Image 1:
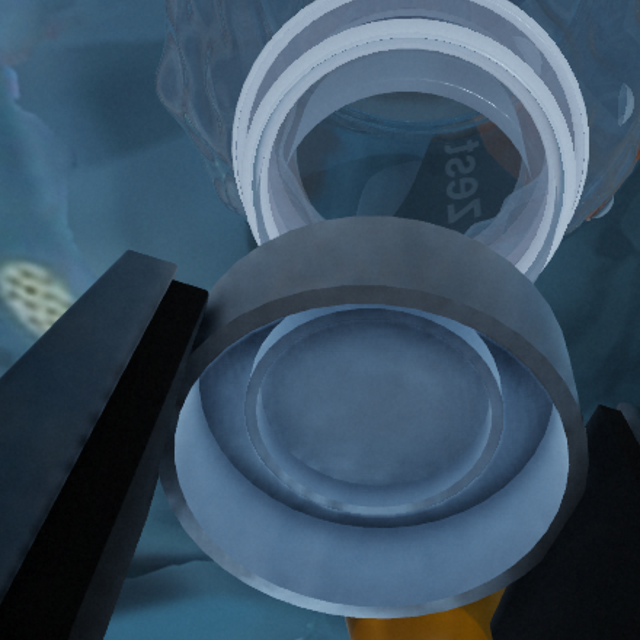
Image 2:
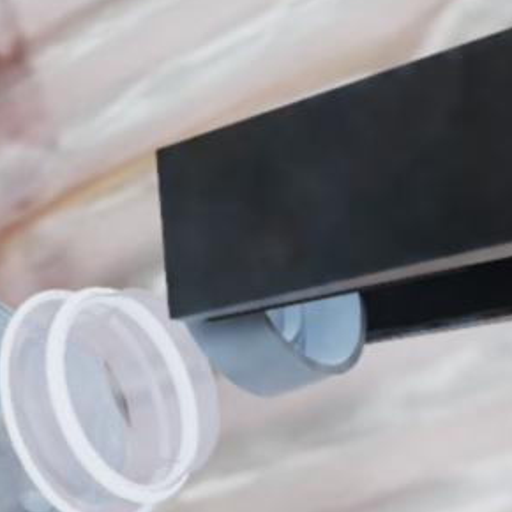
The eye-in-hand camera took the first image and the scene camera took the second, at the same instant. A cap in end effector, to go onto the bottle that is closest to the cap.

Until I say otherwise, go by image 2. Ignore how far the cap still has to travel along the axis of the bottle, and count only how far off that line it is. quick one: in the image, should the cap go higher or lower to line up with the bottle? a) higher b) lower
b

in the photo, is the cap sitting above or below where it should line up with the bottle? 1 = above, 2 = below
1

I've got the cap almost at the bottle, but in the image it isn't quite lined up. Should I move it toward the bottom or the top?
bottom

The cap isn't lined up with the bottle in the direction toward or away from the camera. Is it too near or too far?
Too far

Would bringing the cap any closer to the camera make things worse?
No
